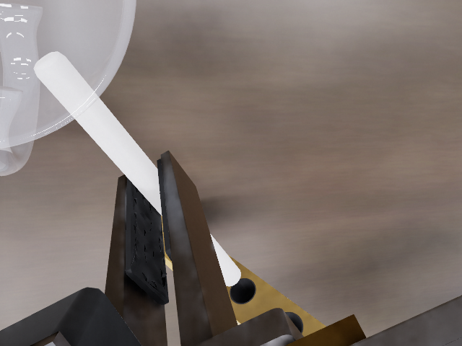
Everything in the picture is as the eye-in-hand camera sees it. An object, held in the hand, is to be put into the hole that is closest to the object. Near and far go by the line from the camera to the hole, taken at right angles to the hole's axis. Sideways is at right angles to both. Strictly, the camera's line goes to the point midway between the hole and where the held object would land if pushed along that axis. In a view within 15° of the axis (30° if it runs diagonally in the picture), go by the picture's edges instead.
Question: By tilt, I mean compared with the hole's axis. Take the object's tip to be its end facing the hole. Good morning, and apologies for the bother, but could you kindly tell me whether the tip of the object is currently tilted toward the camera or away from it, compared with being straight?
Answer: Toward

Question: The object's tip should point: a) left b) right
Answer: a

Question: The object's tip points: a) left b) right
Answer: b

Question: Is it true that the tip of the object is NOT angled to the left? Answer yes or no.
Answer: yes

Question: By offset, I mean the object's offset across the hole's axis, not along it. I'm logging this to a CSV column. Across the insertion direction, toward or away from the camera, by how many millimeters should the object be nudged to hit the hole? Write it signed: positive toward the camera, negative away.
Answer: 6.9
